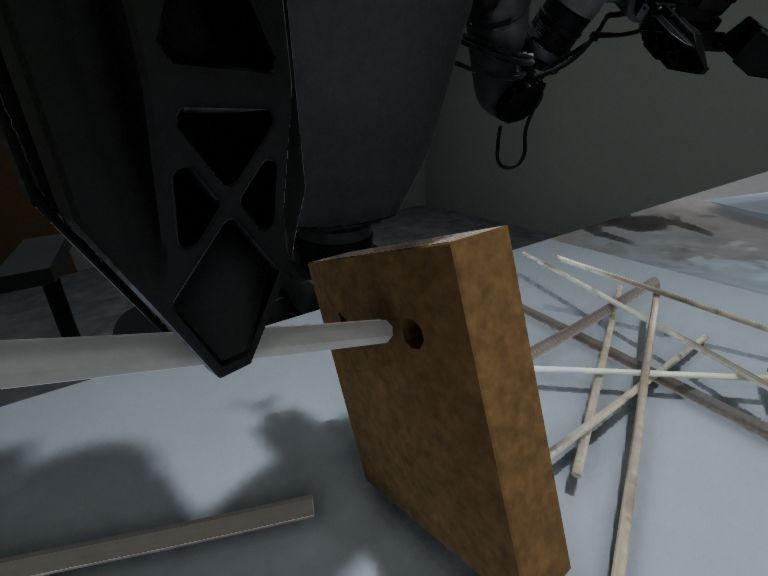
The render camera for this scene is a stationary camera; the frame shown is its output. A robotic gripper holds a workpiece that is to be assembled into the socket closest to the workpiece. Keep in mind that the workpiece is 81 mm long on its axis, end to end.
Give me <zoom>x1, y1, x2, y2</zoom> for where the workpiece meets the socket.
<zoom>250, 260, 460, 470</zoom>
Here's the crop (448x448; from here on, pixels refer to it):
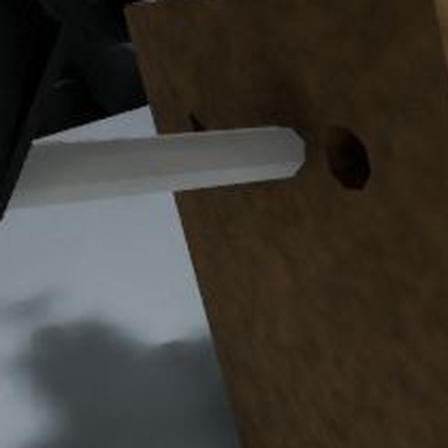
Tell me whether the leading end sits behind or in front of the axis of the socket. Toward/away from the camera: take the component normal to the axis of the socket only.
behind
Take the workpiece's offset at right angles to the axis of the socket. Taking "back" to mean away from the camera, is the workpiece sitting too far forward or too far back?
too far back
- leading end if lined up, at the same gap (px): (333, 164)
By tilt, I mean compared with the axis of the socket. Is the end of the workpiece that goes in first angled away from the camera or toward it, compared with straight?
away
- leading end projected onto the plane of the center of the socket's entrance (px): (295, 147)
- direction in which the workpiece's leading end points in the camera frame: [0.63, 0.04, 0.77]
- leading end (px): (283, 152)
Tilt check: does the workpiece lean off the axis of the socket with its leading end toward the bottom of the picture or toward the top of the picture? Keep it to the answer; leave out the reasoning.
down
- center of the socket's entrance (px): (346, 158)
